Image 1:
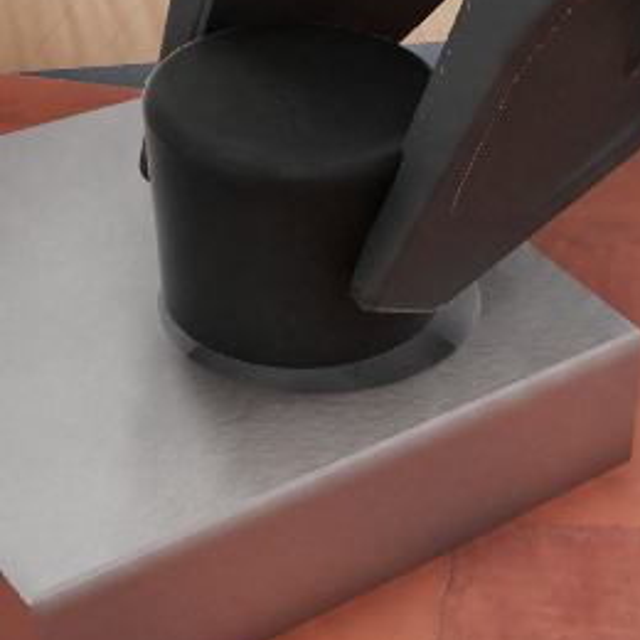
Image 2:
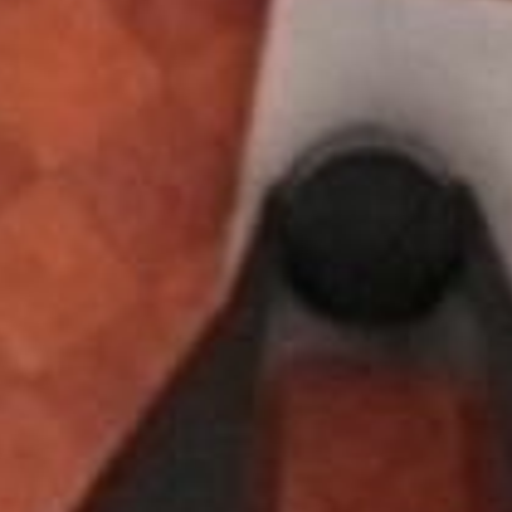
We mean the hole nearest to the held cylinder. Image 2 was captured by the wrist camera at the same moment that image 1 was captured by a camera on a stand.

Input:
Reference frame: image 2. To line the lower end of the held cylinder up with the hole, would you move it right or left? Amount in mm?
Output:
left, 0.3 mm
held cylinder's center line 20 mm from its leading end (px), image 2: (370, 237)
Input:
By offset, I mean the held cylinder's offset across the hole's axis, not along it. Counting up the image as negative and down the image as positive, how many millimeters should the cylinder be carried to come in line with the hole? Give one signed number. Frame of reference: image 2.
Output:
+1.9 mm
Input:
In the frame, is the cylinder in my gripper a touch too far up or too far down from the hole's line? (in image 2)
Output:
up
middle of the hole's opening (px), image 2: (368, 221)
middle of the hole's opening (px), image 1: (322, 296)
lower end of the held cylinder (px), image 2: (370, 212)
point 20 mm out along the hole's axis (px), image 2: (368, 247)
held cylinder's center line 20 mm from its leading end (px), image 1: (300, 122)
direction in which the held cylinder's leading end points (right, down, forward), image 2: [0.00, -0.04, 1.00]
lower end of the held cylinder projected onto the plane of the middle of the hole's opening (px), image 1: (306, 302)
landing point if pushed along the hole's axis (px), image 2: (370, 210)
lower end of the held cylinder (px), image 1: (306, 287)
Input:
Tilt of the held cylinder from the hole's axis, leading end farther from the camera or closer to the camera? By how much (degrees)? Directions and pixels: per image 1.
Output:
0 deg
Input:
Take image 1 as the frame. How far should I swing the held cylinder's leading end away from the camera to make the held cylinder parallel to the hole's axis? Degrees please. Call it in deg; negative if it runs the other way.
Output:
0
